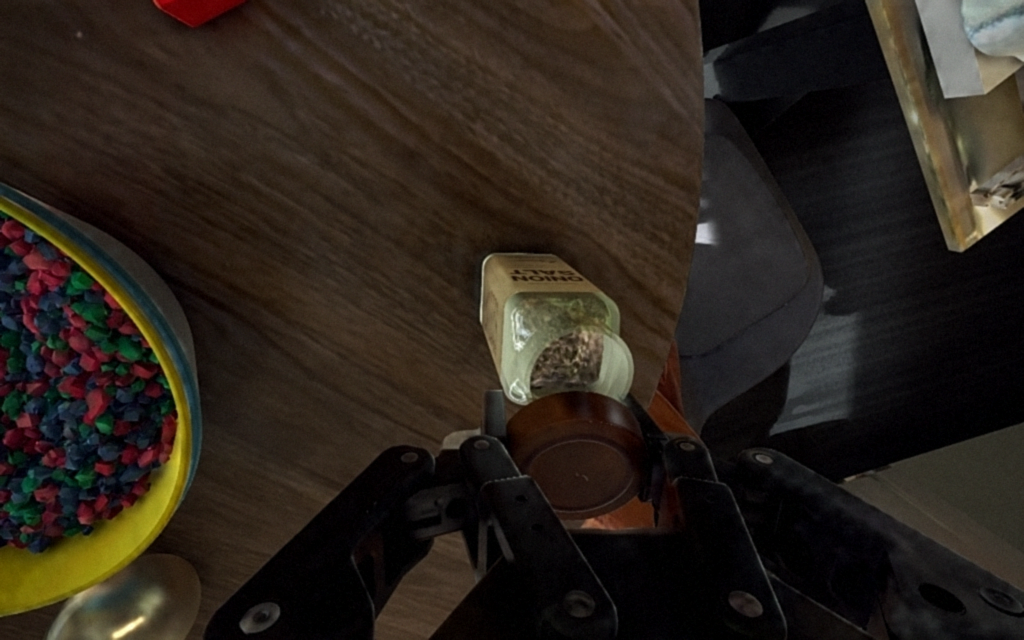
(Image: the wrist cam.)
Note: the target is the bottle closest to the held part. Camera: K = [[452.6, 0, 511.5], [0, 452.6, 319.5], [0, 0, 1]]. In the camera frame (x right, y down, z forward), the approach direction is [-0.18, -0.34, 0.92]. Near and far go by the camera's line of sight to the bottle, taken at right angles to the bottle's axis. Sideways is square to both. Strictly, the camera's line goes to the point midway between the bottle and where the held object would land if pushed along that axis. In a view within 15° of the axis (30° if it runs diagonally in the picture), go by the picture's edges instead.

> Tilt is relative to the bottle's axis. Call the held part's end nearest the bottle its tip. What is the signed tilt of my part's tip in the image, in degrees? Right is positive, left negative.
12°
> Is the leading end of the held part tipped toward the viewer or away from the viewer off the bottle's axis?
toward
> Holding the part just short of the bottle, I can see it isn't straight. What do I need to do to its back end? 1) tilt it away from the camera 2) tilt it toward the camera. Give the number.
2
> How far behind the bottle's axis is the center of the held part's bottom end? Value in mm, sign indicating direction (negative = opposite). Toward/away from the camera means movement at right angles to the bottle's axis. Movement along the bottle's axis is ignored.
10.5
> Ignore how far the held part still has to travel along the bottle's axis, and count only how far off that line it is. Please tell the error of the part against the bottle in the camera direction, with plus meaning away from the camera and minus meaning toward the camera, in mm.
+10.5 mm
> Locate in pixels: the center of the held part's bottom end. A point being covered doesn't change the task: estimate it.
(570, 444)
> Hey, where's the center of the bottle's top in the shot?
(579, 378)
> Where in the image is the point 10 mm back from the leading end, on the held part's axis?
(575, 470)
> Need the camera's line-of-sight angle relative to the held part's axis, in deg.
48 deg
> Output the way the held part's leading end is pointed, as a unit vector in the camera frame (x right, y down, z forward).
[-0.04, -0.53, 0.85]
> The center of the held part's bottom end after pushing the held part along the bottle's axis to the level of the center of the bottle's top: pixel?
(558, 421)
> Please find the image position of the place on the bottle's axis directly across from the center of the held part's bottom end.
(594, 399)
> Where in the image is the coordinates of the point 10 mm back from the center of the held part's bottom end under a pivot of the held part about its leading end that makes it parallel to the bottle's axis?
(580, 464)
